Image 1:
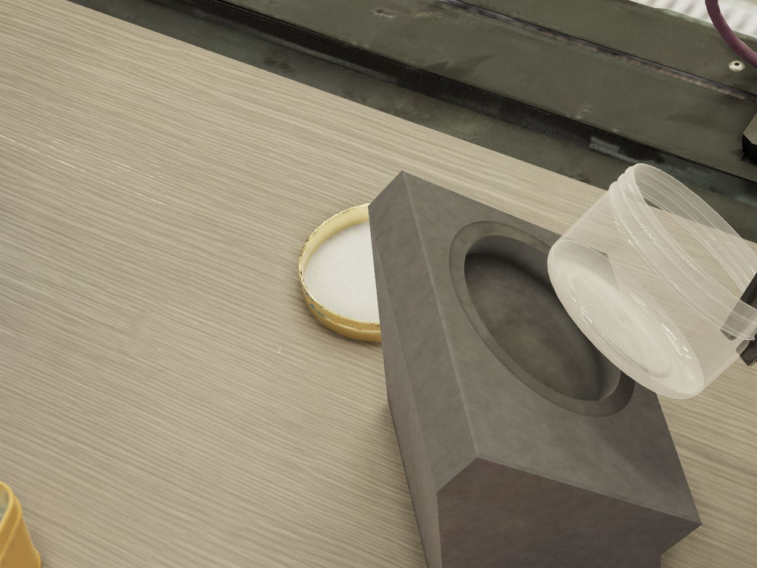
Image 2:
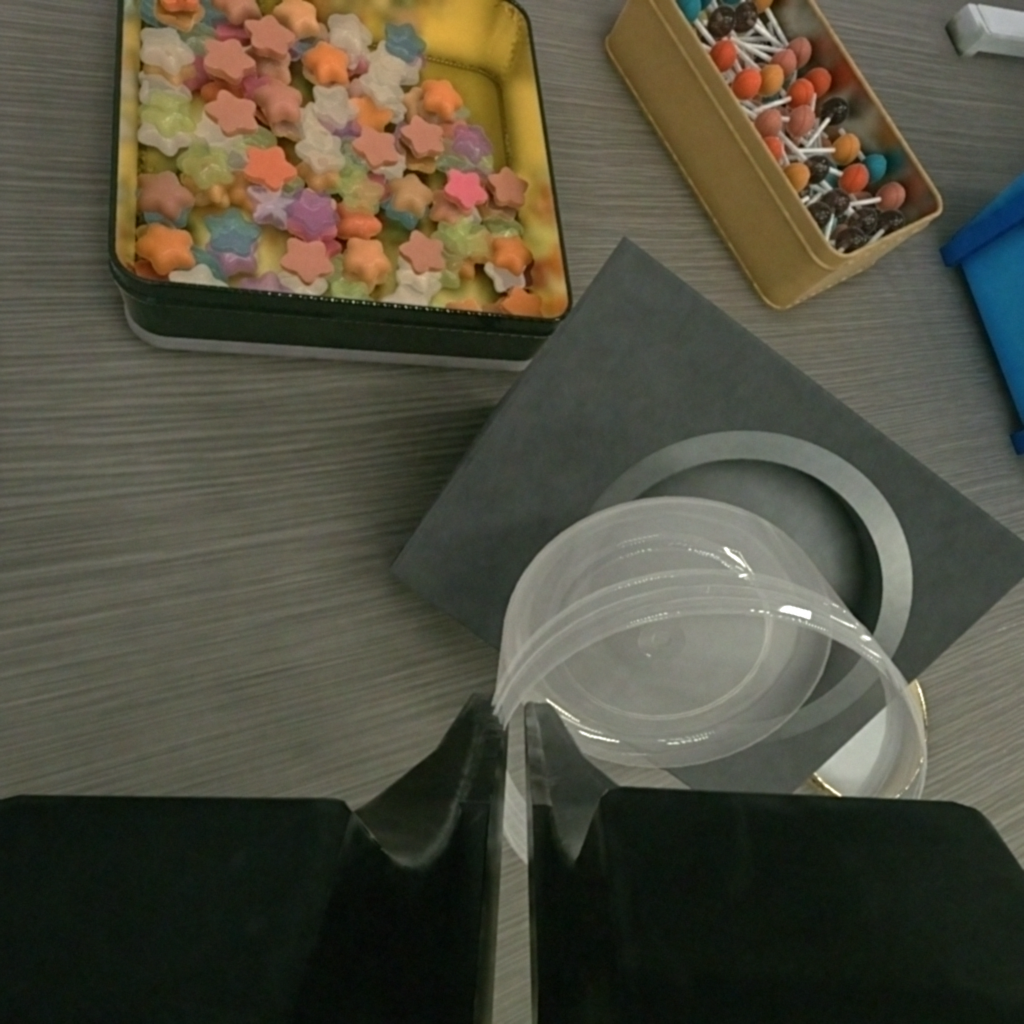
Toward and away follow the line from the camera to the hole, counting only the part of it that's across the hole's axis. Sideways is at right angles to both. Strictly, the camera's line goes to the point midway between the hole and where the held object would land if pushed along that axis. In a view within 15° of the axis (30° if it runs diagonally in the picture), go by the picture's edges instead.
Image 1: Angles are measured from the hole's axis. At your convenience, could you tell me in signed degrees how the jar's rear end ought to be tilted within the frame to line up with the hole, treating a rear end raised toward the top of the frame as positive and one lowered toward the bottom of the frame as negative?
-2.2°
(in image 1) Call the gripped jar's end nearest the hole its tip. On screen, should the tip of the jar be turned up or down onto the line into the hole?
up
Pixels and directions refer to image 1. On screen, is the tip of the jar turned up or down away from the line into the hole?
down
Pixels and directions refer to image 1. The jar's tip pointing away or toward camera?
toward
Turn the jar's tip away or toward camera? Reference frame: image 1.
away
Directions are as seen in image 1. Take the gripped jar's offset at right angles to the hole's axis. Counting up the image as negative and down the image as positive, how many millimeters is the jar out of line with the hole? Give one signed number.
+22.6 mm
